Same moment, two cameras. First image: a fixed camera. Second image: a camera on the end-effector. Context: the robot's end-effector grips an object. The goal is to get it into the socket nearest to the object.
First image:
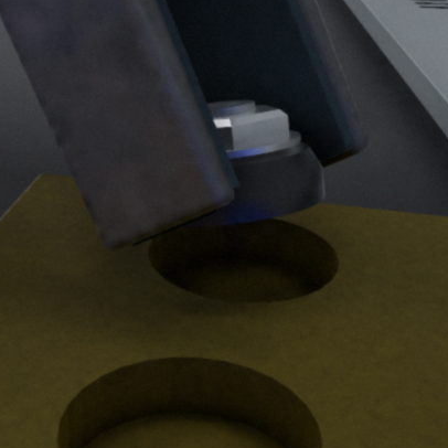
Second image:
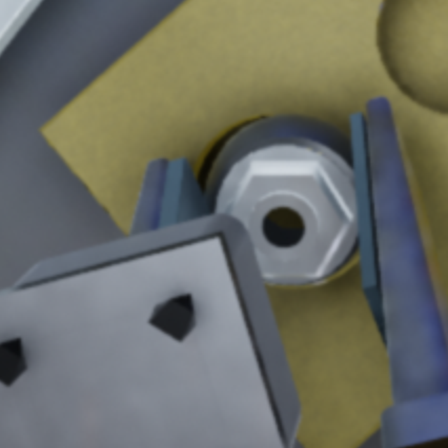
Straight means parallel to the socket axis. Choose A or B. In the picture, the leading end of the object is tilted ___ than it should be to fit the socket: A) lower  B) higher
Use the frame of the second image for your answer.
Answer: B
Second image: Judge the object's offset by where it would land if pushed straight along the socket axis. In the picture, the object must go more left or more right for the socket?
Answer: More left
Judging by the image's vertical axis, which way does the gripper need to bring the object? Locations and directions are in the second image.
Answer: Down
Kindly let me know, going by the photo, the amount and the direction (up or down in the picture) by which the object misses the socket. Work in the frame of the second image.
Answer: Up, 1.0 mm
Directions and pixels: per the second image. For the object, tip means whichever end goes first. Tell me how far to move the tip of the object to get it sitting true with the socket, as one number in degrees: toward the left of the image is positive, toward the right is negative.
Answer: 2°
